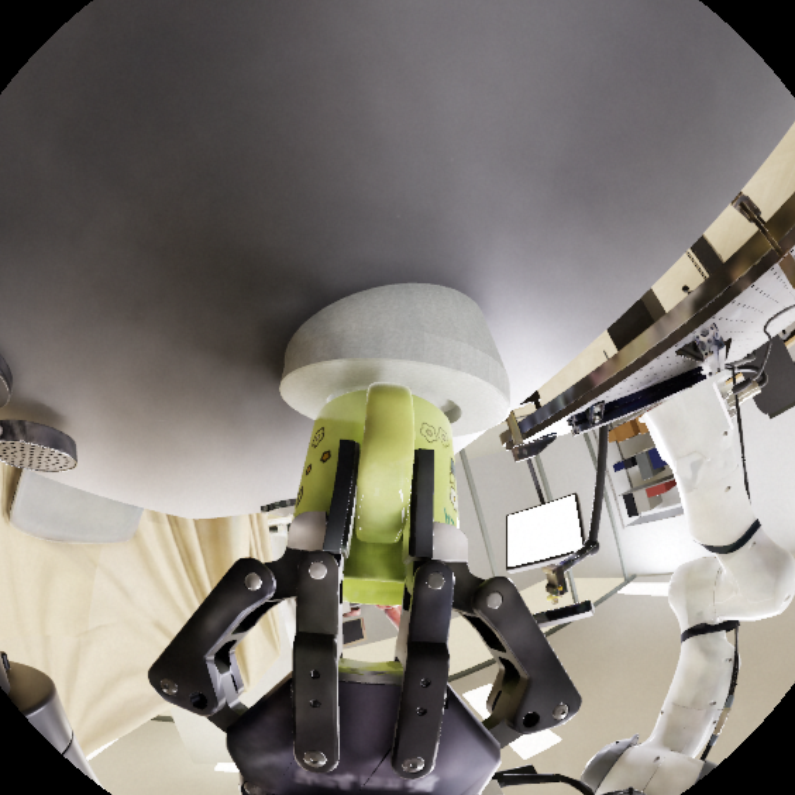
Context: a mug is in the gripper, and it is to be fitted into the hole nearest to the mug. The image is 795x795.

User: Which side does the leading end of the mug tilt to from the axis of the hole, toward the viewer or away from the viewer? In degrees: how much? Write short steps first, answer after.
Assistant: If it were straight, the mug would be seen about 76° from end-on
It's seen about 55° from end-on
Its tail end leans 76 - 55 = 21° toward the viewer, so its leading end points away from the viewer
Final answer: away, 21°
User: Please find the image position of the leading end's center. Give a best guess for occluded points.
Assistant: [382, 434]
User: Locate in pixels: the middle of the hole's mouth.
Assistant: [393, 411]
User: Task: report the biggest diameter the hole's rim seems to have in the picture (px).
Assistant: 135 px
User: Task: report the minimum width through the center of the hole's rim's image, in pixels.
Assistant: 43 px
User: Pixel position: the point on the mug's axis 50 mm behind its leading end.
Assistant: [376, 510]
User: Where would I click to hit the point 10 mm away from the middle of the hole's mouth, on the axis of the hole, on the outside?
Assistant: [392, 426]
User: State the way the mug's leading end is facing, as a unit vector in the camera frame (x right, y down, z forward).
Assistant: [0.04, -0.74, 0.68]
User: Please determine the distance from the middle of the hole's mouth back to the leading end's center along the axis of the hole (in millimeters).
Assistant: 17.8 mm
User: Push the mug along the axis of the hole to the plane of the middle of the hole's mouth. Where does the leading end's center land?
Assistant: [385, 406]
